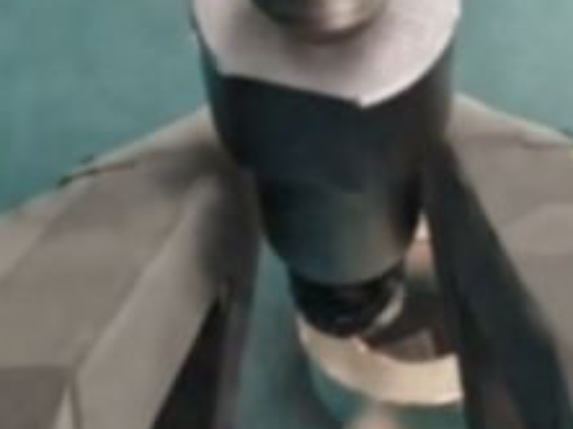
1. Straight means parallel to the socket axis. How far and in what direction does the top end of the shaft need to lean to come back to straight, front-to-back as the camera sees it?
10.7° away from the camera
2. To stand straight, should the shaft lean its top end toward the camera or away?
away
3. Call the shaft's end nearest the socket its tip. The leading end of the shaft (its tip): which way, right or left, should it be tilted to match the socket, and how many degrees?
Right, 2.6°
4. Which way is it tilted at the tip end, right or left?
left
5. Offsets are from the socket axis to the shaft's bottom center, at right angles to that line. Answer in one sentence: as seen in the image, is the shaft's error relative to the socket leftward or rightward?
Its error is leftward.
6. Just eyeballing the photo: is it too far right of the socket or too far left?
It's too far left.
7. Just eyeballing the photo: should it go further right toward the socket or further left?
It should go further right.
